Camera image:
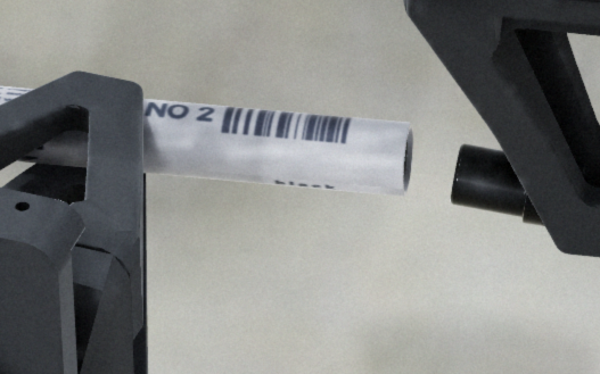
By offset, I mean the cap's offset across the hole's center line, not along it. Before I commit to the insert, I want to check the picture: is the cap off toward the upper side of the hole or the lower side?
It's off toward the lower side in the picture.

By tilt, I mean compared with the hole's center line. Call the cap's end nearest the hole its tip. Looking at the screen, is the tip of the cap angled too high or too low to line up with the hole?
Too high

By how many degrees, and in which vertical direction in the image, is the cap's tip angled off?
5° up

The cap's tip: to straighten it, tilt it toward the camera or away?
Away, by 4°.

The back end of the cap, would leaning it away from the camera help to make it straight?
No

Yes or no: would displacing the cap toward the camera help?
Yes

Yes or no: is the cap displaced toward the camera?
No
